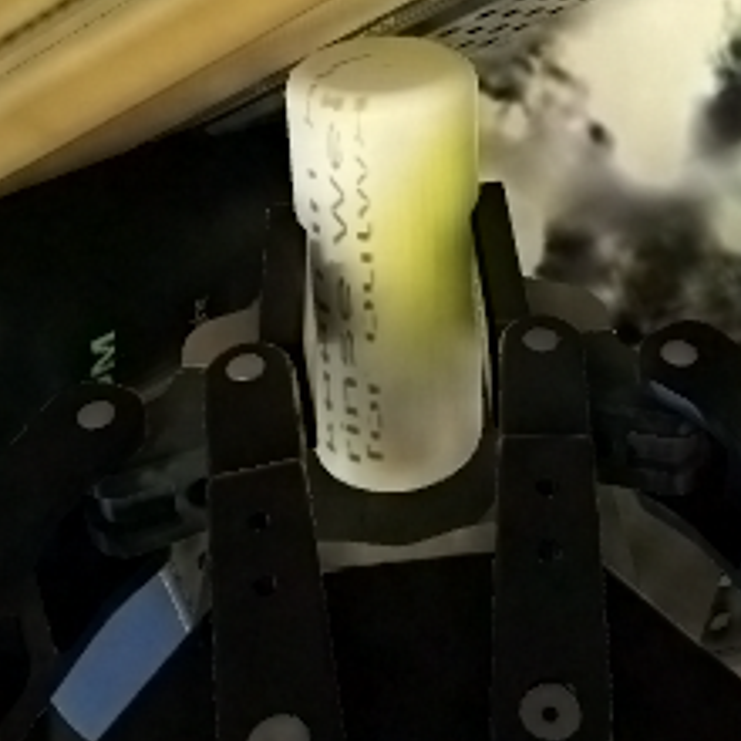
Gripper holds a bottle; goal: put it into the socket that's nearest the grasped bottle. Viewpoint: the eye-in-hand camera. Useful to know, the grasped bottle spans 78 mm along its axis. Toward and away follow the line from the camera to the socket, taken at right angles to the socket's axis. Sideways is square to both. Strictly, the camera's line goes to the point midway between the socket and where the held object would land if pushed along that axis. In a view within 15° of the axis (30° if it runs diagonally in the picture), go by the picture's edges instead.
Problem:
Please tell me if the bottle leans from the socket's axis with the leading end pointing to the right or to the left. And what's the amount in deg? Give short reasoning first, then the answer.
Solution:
Leading end at (399, 443)
50 mm back along its center line: (384, 211)
If it were straight, that would be at (266, 231)
The difference has a component of 107.9 px to the right
At about 5.89 px/mm, that's 107.9 / 5.89 = 18.3 mm
Its tail end leans asin(18.3 / 50) = 21° that way, so its leading end points to the left
Answer: Left, 21°
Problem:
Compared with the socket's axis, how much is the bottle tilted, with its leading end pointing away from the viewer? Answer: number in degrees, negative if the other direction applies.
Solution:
+13
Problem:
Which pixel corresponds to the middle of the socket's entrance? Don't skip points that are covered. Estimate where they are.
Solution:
(434, 493)
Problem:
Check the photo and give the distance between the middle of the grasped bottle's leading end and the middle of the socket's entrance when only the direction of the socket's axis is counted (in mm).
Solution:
14.7 mm
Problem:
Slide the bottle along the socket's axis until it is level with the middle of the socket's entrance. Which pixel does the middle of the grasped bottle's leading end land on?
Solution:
(434, 500)
